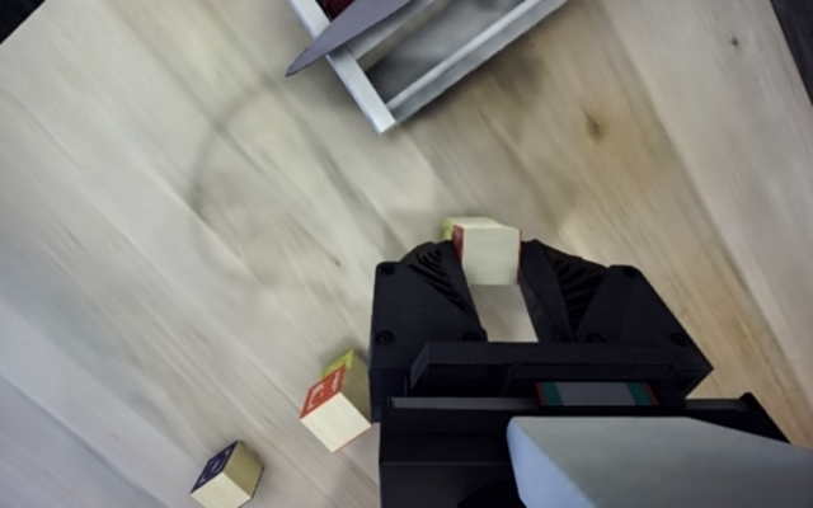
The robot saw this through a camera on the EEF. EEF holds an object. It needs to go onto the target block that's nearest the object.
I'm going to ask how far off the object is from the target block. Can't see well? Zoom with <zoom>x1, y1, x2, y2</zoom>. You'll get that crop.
<zoom>400, 170, 530, 300</zoom>
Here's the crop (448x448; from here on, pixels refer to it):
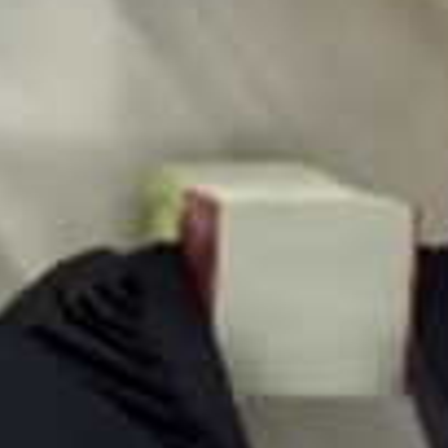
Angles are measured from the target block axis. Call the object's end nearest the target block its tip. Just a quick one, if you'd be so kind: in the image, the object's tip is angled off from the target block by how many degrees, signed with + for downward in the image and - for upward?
+6°
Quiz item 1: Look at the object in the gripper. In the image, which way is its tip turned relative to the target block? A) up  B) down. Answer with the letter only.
B
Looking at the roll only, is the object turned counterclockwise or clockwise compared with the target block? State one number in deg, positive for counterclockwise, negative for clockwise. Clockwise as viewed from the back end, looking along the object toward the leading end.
-1
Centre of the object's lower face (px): [268, 274]
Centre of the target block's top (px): [260, 270]
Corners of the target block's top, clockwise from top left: [176, 187], [352, 186], [340, 350], [169, 352]
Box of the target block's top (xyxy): [169, 186, 352, 352]
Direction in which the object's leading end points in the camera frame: [-0.03, -0.14, 0.99]
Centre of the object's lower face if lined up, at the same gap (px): [265, 275]
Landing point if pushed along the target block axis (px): [263, 269]
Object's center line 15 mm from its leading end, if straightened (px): [292, 296]
